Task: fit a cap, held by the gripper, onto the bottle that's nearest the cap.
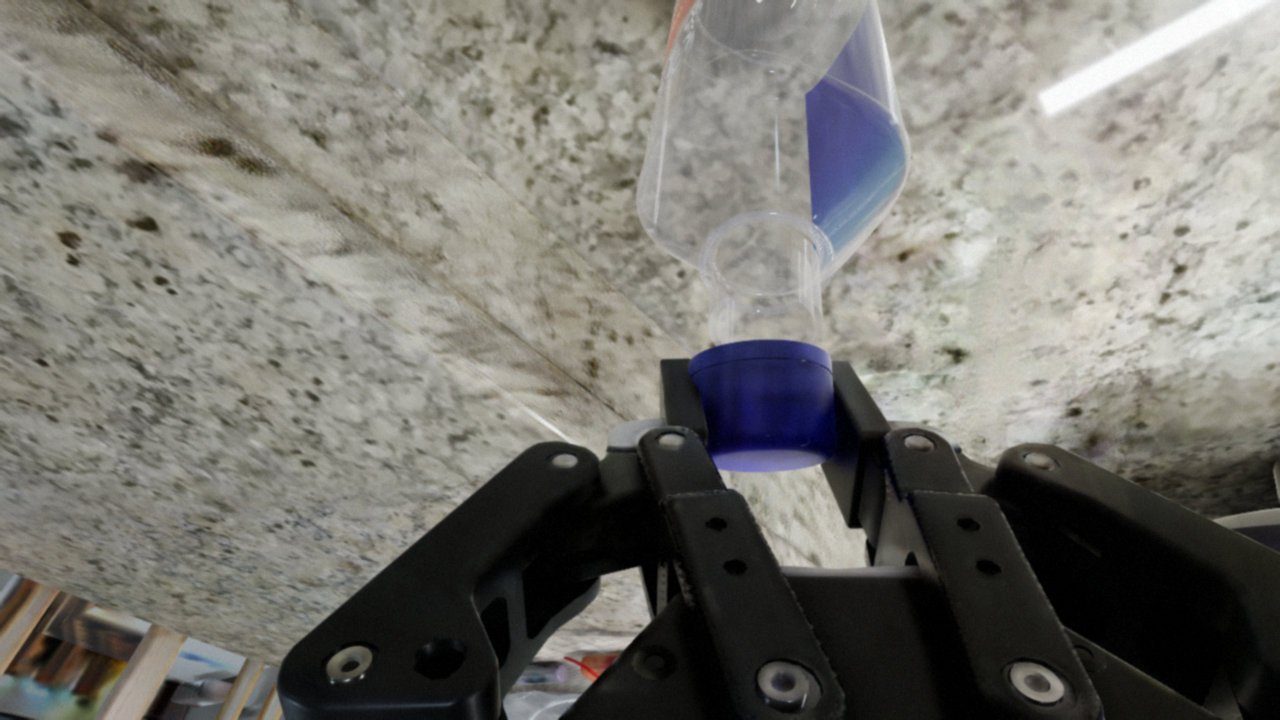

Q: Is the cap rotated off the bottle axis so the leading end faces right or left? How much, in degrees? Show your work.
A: Leading end at (758, 363)
20 mm back along its center line: (763, 452)
If it were straight, that would be at (757, 437)
The difference has a component of 6.3 px right
At about 4.87 px/mm, that's 6.3 / 4.87 = 1.3 mm
Its tail end leans asin(1.3 / 20) = 4° that way, so its leading end points left
Answer: 4° left
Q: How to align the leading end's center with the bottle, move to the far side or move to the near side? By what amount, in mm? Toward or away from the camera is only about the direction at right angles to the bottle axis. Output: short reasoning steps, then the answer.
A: Leading end at (758, 363), bottle at (764, 328)
Gap along the axis ≈ 6.3 mm
Pushed straight on, it lands at (758, 342)
Its miss has a component of 14.3 px to the far side
Scale that way ≈ 3.06 px/mm
Offset = 14.3 / 3.06 = 4.7 mm
Answer: 4.7 mm to the near side
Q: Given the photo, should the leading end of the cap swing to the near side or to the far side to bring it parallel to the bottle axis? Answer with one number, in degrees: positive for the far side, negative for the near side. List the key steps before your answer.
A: If it were straight, the cap would be seen about 49° from end-on
It's seen about 72° from end-on
Its tail end leans 72 - 49 = 23° to the far side, so its leading end points to the near side
Answer: 23
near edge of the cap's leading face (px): (760, 338)
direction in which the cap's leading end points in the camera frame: [0.00, -0.95, 0.33]
